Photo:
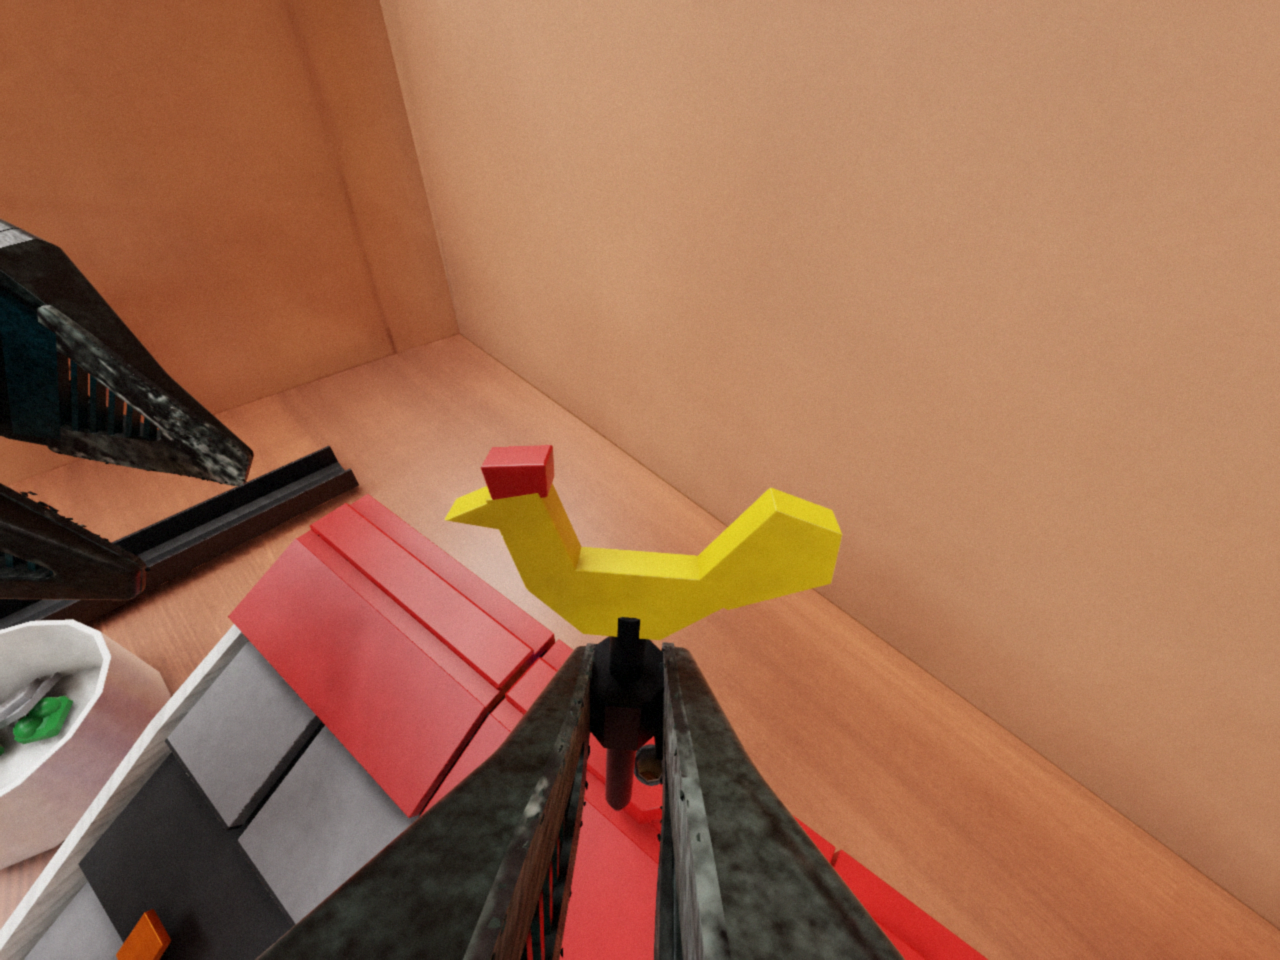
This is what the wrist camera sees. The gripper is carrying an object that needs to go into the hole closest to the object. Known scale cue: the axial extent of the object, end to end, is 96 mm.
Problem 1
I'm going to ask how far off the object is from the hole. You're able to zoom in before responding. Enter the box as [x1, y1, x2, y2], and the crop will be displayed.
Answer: [410, 630, 740, 960]
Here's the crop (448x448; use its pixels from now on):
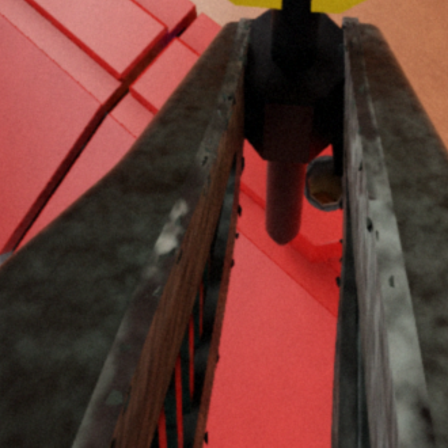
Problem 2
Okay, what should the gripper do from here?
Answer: Tilt the object's tail end 9.5 degrees toward the bottom of the picture, pivoting on its bottom. Move the object 9.6 mm right and 15.8 mm toward the top of the picture. Then push it straight in.
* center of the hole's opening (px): (327, 182)
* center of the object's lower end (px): (282, 238)
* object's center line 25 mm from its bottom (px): (286, 165)
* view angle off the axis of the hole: 15.8 degrees
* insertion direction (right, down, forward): [-0.05, 0.71, 0.71]
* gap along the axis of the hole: 25.9 mm
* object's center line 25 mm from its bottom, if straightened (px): (284, 195)
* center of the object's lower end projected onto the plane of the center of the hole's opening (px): (280, 270)
